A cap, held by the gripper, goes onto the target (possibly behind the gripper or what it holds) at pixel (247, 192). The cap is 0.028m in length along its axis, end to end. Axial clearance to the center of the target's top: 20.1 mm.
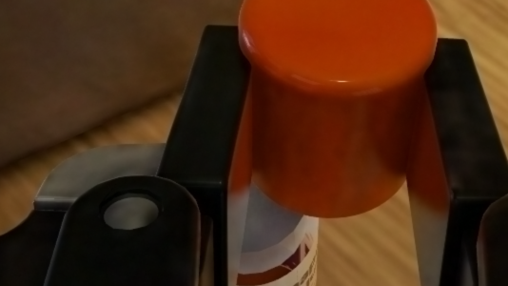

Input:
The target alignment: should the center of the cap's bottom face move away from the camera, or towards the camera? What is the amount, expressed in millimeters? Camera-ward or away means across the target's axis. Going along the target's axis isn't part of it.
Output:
Away, 2 mm
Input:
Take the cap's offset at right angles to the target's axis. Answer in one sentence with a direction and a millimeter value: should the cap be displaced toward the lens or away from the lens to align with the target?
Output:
It should be displaced 2 mm away from the lens.
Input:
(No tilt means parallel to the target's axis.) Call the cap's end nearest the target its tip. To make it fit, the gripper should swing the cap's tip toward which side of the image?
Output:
Right
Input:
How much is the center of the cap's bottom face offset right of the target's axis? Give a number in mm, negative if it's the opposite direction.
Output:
13
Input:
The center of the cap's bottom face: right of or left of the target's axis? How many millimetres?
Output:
Right, 13 mm
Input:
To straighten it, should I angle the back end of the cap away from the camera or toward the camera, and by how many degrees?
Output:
Toward the camera, 10 degrees
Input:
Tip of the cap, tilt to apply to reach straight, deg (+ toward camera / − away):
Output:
-10°
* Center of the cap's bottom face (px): x=327, y=144
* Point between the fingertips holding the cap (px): x=333, y=90
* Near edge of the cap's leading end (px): x=333, y=219
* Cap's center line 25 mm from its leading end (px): x=338, y=29
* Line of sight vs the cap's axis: 37 degrees
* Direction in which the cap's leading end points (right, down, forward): [-0.08, 0.71, 0.70]
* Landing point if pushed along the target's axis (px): x=324, y=196
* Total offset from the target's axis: 13 mm
